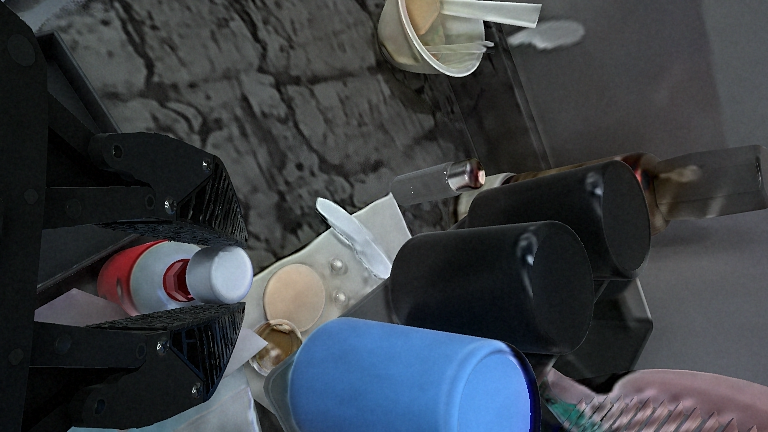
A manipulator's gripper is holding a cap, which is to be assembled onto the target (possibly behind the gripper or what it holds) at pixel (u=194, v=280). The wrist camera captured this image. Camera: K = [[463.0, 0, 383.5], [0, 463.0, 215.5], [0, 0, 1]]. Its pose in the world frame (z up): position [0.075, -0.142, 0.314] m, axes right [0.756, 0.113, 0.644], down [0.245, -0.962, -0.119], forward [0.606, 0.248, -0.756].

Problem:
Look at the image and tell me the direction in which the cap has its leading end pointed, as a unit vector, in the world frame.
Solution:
[-0.40, -0.07, -0.92]

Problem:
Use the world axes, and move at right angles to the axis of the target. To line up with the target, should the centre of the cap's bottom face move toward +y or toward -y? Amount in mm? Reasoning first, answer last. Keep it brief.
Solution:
Move toward the bottom of the picture ≈ 1.7 mm, along [0.22, -0.98, 0.00]
Move further from the camera ≈ 0.0 mm, along [0.98, 0.22, 0.00]
y: 1.7 × -0.98 + 0.0 × 0.22 = -1.7 mm
Answer: -y, 1.7 mm

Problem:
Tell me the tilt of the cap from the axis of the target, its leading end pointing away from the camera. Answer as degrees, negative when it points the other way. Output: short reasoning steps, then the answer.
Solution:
If it were straight, the cap would be seen about 19° from end-on
It's seen about 43° from end-on
Its rear end leans 43 - 19 = 24° further from the camera, so its leading end points nearer to the camera
Answer: -24

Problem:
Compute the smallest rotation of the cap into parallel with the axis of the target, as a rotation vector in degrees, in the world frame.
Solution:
[4, -23, 0]

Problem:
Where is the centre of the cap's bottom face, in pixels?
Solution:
(207, 275)

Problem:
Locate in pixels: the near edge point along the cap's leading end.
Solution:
(183, 276)

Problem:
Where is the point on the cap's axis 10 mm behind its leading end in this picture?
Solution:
(225, 274)

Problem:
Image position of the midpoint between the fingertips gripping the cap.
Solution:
(236, 274)

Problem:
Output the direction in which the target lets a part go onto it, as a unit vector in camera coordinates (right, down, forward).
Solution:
[-0.64, 0.12, 0.76]

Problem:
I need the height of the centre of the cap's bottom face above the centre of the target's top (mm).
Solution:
15.8 mm

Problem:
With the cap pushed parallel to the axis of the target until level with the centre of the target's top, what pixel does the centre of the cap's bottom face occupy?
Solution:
(194, 275)
